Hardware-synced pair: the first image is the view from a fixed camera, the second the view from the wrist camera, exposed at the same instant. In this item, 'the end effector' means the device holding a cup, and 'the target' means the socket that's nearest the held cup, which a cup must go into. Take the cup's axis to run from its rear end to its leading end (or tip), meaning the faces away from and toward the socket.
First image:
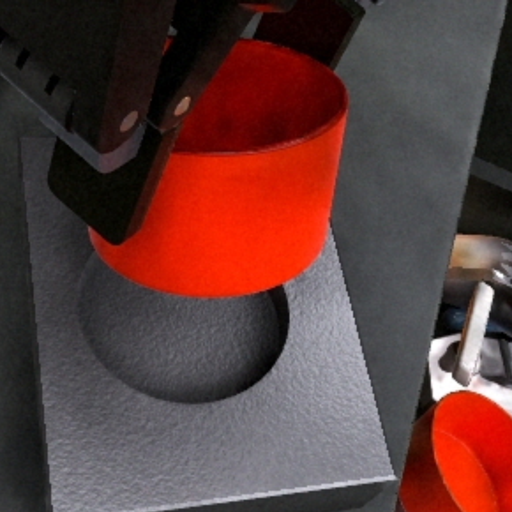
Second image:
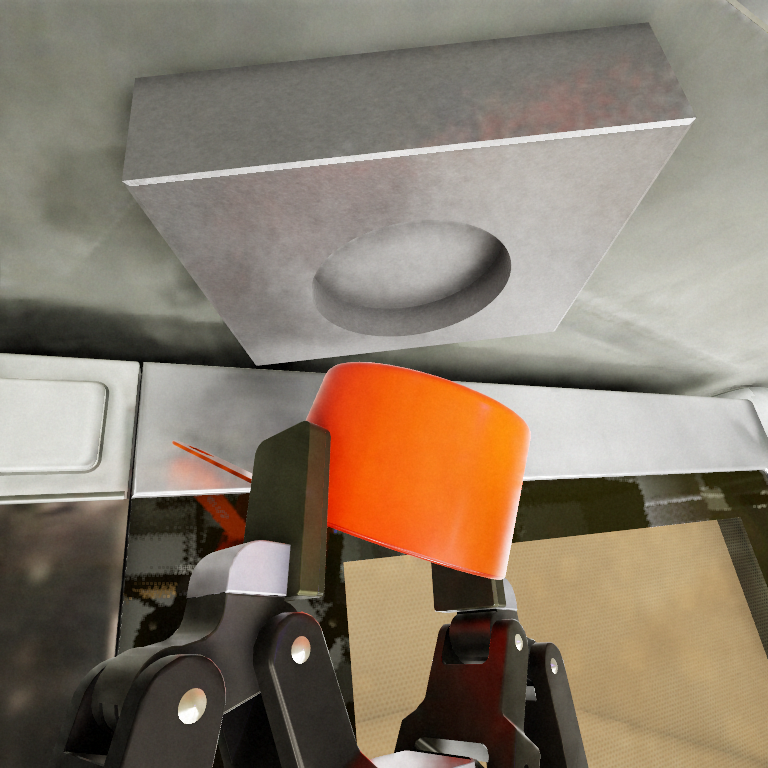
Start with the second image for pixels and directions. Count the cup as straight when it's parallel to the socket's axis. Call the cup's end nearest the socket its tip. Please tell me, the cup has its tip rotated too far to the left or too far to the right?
Too far to the right.
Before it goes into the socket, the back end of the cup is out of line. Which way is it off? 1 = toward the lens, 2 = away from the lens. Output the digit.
2
